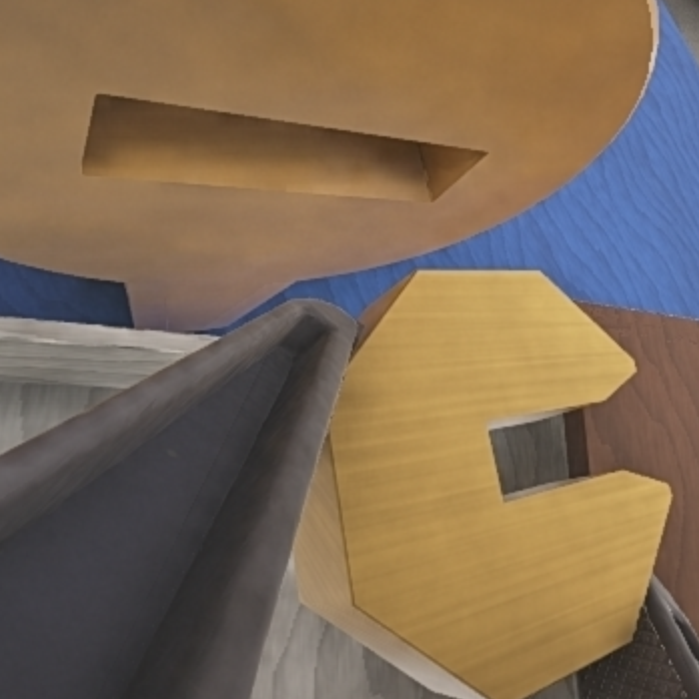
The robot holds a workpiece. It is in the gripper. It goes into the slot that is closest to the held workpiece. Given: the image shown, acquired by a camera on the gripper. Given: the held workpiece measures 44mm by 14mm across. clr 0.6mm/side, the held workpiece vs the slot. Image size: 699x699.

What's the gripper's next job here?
Move the workpiece 14 mm to the left and 7 mm nearer to the camera. Then slide it straight in.
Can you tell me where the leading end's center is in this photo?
(453, 289)
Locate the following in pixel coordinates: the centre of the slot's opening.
(308, 162)
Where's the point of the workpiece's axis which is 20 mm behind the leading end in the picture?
(486, 446)
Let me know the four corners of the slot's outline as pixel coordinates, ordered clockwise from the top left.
(95, 92), (489, 152), (432, 202), (79, 174)
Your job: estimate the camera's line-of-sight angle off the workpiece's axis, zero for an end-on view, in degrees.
73.8
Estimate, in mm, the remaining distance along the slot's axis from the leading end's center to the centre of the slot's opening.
17 mm
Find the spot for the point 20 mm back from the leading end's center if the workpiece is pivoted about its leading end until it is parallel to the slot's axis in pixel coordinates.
(490, 445)
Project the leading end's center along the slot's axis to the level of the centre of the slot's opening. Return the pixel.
(425, 168)
